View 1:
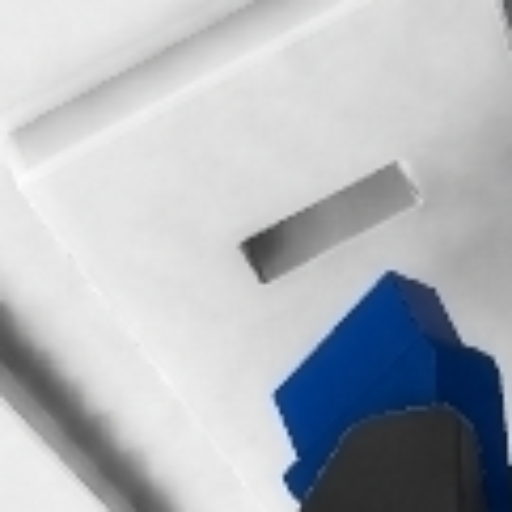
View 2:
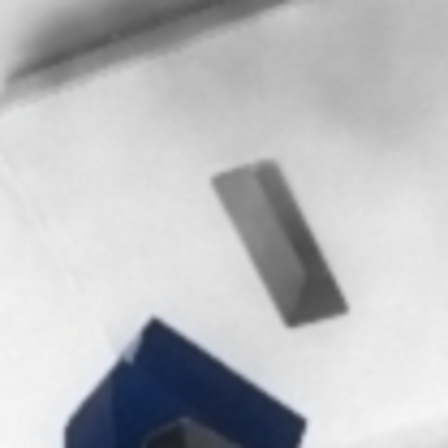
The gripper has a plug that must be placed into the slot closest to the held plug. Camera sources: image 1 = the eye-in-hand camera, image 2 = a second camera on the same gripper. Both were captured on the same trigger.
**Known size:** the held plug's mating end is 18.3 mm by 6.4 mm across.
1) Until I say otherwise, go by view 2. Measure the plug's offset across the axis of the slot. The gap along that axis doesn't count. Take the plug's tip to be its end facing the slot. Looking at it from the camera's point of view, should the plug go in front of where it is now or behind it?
front

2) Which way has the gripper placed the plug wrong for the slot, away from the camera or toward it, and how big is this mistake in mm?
Away from the camera, 5.3 mm.

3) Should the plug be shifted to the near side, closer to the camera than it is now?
Yes

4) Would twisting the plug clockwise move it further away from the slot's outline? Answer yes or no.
No
